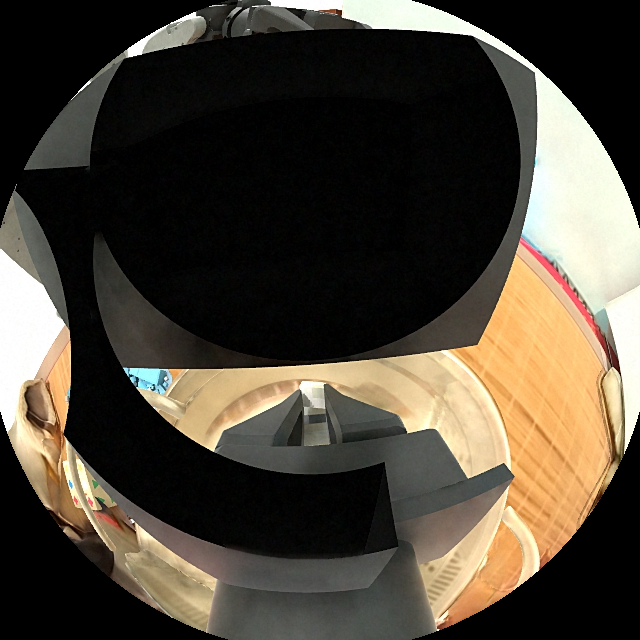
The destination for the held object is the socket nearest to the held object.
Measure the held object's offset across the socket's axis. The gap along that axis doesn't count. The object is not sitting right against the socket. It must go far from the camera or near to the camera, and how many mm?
Far from the camera, by 8 mm.
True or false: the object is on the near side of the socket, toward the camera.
True
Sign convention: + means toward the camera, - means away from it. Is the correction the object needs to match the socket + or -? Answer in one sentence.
The correction is -.
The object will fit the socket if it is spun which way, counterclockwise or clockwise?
counterclockwise
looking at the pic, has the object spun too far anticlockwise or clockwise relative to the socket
clockwise
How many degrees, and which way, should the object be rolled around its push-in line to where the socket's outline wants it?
17.5° counterclockwise.
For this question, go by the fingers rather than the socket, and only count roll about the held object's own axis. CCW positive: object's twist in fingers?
-15.7°
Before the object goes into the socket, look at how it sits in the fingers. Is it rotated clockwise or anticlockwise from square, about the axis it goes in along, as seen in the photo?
It's rotated clockwise from square.
